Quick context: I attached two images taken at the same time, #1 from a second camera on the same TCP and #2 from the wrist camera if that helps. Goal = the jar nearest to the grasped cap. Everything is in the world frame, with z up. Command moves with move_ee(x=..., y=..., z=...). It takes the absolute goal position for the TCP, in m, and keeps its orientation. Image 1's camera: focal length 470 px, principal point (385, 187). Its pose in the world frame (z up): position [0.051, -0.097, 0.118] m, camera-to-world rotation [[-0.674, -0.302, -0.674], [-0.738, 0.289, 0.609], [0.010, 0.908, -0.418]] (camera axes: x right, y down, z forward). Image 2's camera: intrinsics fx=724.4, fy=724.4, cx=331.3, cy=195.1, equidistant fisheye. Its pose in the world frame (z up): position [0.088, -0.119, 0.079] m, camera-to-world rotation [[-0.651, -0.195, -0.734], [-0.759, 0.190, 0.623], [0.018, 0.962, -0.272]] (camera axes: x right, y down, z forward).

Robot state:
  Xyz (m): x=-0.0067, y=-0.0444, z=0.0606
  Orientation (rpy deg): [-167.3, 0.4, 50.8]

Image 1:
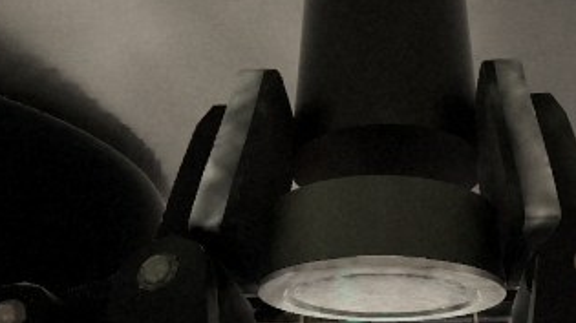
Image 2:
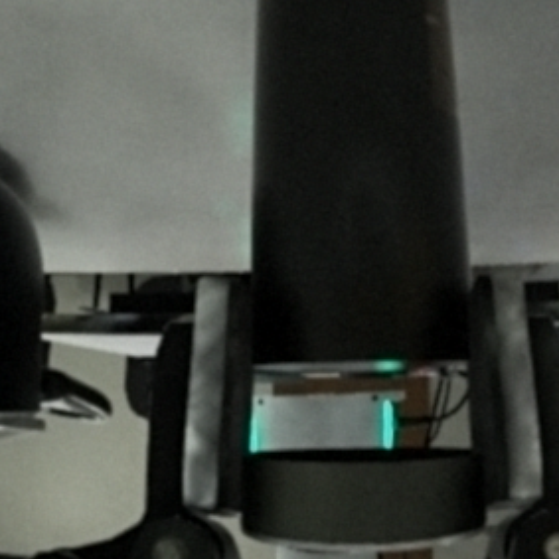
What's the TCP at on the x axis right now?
-0.0067
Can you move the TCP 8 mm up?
move_ee(x=-0.0067, y=-0.0444, z=0.0686)
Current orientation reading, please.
[-167.3, 0.4, 50.8]
